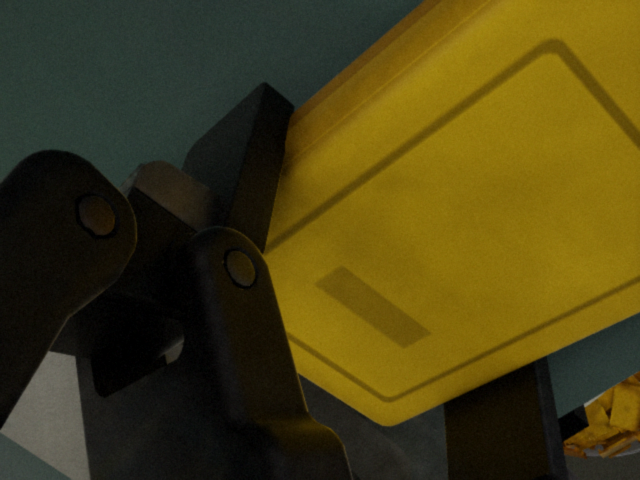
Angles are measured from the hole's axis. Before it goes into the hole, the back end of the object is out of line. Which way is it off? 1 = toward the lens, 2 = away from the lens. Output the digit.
1

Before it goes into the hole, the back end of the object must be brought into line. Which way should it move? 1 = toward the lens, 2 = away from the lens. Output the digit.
2

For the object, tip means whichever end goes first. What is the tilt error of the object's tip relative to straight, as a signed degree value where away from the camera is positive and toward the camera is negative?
+5°

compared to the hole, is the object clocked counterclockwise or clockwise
counterclockwise

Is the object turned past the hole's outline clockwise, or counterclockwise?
counterclockwise

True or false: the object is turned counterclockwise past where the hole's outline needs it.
True

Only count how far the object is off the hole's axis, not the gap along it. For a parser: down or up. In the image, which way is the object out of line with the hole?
up

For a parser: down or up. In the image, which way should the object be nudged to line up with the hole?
down

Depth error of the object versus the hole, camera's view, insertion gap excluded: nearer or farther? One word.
nearer

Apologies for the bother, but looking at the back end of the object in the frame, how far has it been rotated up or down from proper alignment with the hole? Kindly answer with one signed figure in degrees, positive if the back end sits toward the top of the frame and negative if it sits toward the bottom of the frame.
-8°
